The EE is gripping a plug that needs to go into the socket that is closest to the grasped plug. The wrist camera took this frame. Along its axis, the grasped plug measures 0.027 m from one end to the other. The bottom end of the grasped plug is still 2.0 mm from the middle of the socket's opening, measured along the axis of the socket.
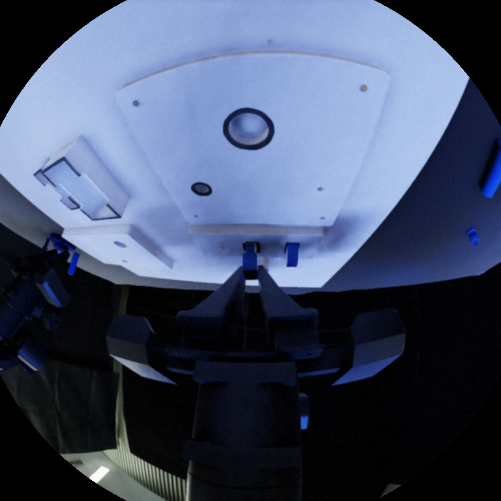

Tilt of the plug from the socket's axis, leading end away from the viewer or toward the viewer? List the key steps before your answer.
If it were straight, the plug would be seen about 65° from end-on
It's seen about 59° from end-on
Its tail end leans 65 - 59 = 6° toward the viewer, so its leading end points away from the viewer
Final answer: Away
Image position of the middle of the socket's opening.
(251, 247)
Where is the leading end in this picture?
(251, 248)
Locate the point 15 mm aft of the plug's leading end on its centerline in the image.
(251, 263)
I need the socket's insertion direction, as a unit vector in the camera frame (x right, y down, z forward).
[0.08, -0.91, 0.41]
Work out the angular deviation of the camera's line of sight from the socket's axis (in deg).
65
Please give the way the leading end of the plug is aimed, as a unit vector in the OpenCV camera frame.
[0.00, -0.86, 0.51]
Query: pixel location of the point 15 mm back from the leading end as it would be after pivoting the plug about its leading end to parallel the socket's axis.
(249, 263)
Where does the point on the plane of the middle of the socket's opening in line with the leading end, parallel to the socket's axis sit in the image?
(251, 246)
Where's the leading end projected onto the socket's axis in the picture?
(251, 249)
